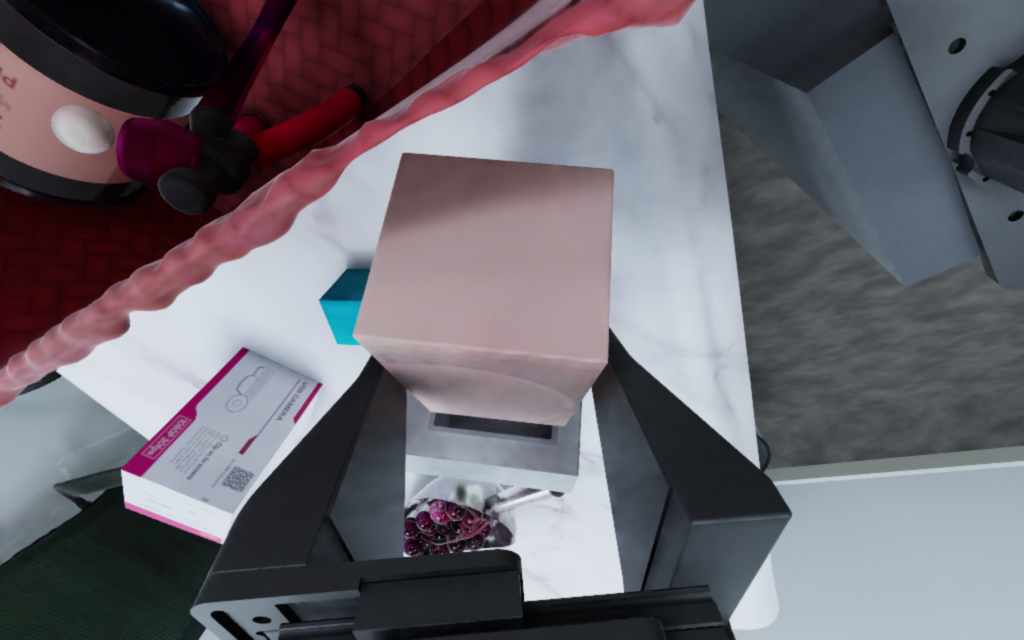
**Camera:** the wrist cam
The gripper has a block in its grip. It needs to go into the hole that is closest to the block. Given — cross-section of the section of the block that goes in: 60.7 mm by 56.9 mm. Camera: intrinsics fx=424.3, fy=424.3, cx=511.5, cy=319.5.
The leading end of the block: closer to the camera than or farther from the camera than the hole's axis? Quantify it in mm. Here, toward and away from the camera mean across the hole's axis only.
closer, 6 mm
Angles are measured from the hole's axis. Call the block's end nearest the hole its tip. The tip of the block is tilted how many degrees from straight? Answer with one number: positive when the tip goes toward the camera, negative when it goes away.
-9°
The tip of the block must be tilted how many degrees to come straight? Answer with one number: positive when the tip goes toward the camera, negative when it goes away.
+9°
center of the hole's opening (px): x=499, y=380
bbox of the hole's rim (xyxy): [433, 329, 560, 439]
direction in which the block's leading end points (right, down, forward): [0.01, 0.38, 0.93]
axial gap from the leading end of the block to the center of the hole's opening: 37 mm
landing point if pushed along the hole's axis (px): x=508, y=388
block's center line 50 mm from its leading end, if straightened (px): x=496, y=298
